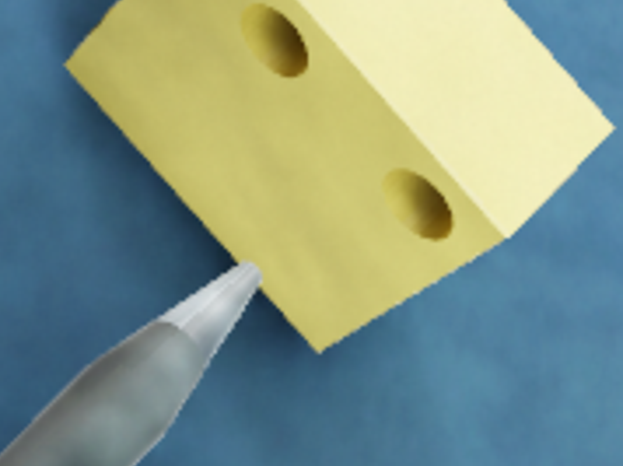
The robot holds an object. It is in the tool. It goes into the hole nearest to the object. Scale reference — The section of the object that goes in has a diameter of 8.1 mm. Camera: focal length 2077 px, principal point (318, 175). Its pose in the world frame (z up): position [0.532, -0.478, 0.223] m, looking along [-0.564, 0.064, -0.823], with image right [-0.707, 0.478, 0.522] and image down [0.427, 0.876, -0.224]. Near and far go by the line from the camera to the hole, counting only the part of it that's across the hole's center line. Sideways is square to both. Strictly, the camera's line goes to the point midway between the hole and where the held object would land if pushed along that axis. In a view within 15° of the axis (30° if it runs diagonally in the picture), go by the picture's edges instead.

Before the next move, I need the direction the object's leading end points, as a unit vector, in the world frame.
[-0.98, -0.18, -0.11]

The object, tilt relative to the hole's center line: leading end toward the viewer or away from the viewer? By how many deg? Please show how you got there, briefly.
Leading end at (250, 272)
20 mm back along its center line: (131, 394)
If it were straight, that would be at (119, 396)
The difference has a component of 9.2 px toward the viewer
At about 4.47 px/mm, that's 9.2 / 4.47 = 2.1 mm
Its rear end leans asin(2.1 / 20) = 6° that way, so its leading end points away from the viewer
=> Away, 6°

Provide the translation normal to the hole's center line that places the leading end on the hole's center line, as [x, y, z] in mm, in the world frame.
[-1.3, 7.3, -0.8]

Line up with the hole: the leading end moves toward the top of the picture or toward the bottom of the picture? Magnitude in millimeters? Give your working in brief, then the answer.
Leading end at (250, 272), hole at (417, 204)
Gap along the axis ≈ 22.2 mm
Pushed straight in, it lands at (381, 149)
Its miss has a component of 65.3 px toward the top of the picture
Scale that way ≈ 9.3 px/mm
Offset = 65.3 / 9.3 = 7.0 mm
=> Down, 7.0 mm

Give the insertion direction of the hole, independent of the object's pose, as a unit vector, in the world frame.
[-0.99, -0.17, 0.00]
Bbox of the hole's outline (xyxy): [382, 168, 453, 240]
